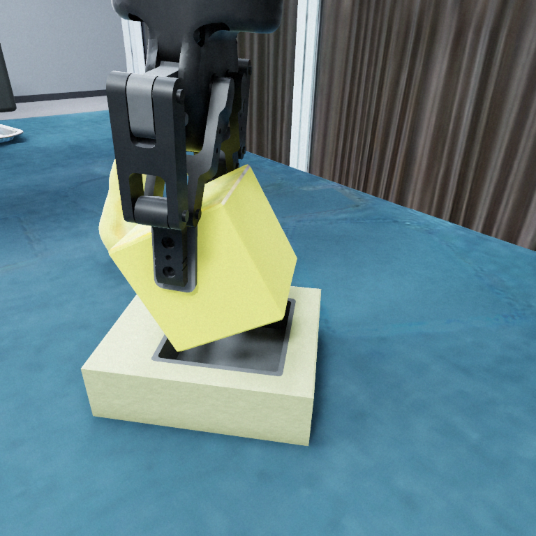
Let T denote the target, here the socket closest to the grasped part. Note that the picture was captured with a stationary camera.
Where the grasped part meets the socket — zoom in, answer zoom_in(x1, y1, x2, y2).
zoom_in(100, 190, 400, 490)
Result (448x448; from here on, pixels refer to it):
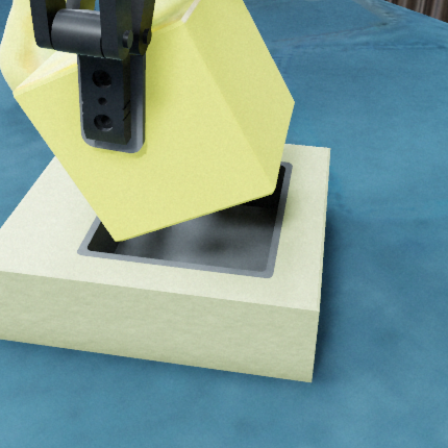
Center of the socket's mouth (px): (195, 203)
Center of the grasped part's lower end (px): (212, 169)
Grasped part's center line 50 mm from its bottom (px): (153, 67)
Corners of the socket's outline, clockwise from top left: (139, 150), (285, 165), (267, 272), (84, 250)
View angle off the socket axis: 52°
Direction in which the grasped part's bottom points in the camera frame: [0.43, 0.82, 0.37]
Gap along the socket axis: 18.7 mm
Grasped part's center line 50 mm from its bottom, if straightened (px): (211, 60)
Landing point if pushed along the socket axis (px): (212, 205)
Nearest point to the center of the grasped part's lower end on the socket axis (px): (194, 168)

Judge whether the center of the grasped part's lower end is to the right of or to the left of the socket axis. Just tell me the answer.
Right

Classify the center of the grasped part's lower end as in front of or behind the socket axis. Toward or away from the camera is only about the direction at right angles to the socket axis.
In front

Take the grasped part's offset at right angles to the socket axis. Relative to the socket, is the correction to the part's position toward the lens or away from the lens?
Away from the lens

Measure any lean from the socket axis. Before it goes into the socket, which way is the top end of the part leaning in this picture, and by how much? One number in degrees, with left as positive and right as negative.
27°

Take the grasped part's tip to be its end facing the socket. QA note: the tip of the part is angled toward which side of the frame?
Right

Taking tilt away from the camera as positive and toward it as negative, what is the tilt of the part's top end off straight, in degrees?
+8°
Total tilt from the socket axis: 28°
